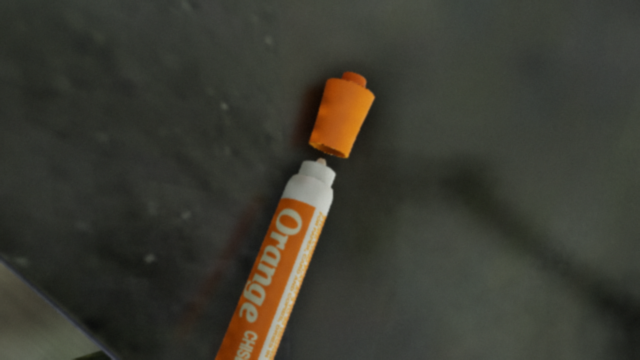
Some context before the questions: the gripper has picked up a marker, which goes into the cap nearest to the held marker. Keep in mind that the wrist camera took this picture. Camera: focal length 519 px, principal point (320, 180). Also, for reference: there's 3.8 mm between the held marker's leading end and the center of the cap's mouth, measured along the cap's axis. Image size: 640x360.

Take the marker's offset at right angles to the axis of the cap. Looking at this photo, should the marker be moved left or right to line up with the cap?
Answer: It should be moved right.
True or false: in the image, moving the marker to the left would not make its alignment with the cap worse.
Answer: False
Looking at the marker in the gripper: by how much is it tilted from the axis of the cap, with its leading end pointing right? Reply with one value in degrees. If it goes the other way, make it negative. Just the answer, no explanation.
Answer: 1
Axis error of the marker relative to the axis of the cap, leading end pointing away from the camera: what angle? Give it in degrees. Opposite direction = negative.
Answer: 12
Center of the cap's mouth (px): (328, 149)
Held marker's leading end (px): (322, 158)
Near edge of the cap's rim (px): (329, 146)
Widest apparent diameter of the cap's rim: 38 px
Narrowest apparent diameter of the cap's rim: 6 px
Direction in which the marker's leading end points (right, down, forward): [0.34, -0.89, 0.31]
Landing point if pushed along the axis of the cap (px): (326, 148)
